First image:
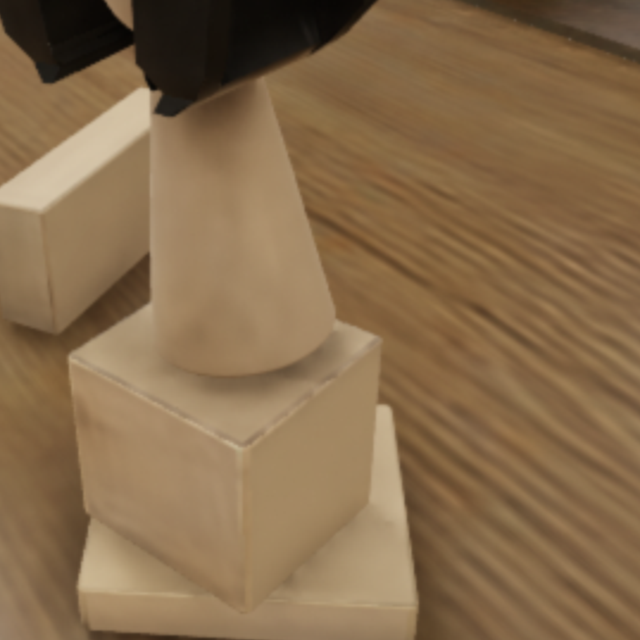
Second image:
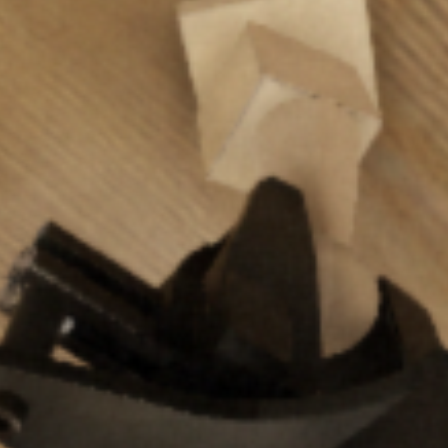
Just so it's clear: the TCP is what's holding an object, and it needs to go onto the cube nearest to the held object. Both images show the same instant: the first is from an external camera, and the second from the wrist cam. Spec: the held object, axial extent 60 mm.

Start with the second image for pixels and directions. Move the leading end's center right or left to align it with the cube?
left
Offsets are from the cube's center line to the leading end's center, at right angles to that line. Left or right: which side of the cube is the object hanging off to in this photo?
right
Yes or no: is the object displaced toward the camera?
Yes
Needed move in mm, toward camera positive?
-2 mm
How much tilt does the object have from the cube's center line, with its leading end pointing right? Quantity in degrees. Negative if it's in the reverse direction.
6
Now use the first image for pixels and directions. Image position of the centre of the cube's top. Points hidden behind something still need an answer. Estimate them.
(221, 345)
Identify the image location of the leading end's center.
(242, 325)
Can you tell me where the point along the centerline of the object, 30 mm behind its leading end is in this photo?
(210, 118)
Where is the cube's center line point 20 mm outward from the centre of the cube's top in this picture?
(218, 213)
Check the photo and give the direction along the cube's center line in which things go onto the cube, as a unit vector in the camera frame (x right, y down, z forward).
[0.12, 0.82, 0.55]
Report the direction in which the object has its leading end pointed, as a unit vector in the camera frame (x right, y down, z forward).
[0.23, 0.82, 0.52]
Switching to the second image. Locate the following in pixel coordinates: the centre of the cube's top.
(294, 152)
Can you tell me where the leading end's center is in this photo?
(306, 145)
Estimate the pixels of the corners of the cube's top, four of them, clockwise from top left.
(263, 72), (385, 123), (321, 222), (203, 179)
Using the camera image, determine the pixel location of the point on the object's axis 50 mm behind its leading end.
(319, 297)
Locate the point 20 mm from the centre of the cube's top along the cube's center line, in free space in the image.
(309, 203)
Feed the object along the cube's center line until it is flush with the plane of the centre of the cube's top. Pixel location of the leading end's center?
(304, 141)
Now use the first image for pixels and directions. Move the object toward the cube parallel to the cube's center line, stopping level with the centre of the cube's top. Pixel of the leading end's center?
(242, 336)
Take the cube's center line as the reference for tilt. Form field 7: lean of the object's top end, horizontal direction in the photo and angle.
Left, 6°
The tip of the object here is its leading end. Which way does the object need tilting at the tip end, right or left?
Left
